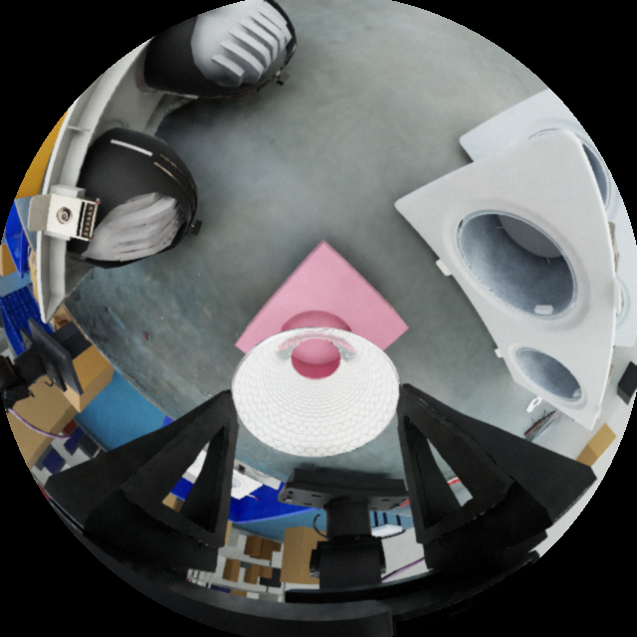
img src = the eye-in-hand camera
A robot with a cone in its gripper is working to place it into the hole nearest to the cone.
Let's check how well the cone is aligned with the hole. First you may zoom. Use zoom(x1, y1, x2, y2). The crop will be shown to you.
zoom(220, 260, 420, 460)
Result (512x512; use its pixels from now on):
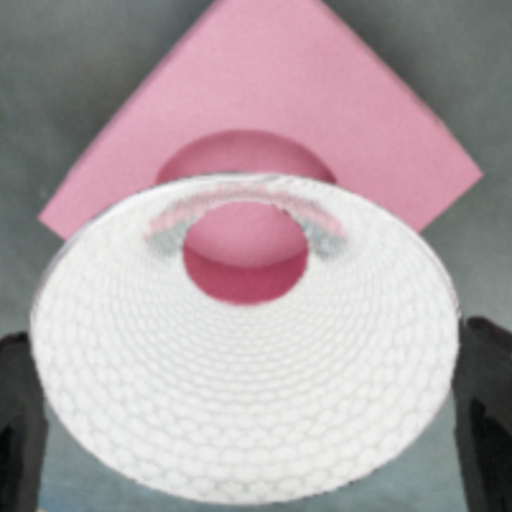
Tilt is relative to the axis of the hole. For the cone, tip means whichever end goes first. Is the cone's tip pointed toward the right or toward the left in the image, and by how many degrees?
Toward the left, 1.6°
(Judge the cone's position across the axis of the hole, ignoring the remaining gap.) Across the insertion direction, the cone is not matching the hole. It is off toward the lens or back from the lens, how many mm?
Toward the lens, 7 mm.
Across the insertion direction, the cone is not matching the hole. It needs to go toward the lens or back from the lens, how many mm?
Back from the lens, 7 mm.
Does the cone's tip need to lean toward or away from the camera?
It needs to lean toward the camera.
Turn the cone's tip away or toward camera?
toward
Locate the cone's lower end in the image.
(245, 255)
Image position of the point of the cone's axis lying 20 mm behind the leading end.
(245, 307)
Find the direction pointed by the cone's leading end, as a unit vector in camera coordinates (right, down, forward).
[-0.01, -0.34, 0.94]
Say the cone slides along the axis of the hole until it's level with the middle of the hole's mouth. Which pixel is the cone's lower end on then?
(248, 201)
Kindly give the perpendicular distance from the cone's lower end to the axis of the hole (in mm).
7
